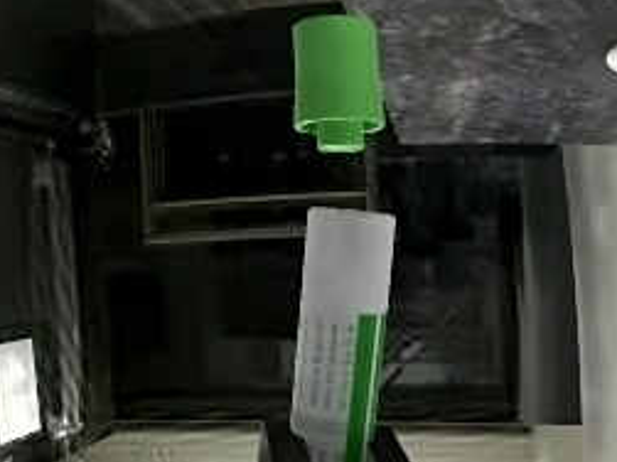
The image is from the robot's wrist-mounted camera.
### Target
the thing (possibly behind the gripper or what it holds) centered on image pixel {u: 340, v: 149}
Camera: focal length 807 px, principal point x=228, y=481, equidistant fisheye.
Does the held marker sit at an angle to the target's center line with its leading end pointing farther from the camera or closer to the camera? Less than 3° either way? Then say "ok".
closer
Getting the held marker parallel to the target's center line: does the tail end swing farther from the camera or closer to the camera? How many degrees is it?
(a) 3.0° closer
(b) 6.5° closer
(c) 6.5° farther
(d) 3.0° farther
b
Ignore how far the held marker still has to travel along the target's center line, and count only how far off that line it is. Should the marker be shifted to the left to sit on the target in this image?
Yes
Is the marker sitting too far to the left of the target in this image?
No
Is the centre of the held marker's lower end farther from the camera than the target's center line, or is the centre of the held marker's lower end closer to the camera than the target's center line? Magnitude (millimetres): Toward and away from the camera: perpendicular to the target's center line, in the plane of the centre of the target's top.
Can't tell exactly from this view: somewhere between 17.0 mm closer and 3.0 mm closer. A closer look or another angle would help.
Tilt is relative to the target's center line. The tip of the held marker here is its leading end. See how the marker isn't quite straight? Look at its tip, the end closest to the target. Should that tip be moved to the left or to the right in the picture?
Left
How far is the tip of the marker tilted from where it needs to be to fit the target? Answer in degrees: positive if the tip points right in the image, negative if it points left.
+6.7°
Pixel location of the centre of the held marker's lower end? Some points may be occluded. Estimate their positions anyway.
x=352, y=210
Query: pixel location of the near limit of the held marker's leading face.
x=351, y=211
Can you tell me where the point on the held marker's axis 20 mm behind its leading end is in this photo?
x=343, y=311
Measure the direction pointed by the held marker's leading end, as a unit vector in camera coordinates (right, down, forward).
[0.06, -0.93, -0.36]
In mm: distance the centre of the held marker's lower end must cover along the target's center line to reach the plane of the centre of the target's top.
13.8 mm
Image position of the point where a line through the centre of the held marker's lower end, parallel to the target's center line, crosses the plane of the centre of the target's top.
x=348, y=141
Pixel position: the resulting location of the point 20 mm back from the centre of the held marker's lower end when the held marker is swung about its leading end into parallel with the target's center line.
x=355, y=313
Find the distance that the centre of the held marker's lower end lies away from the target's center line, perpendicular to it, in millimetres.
9.6
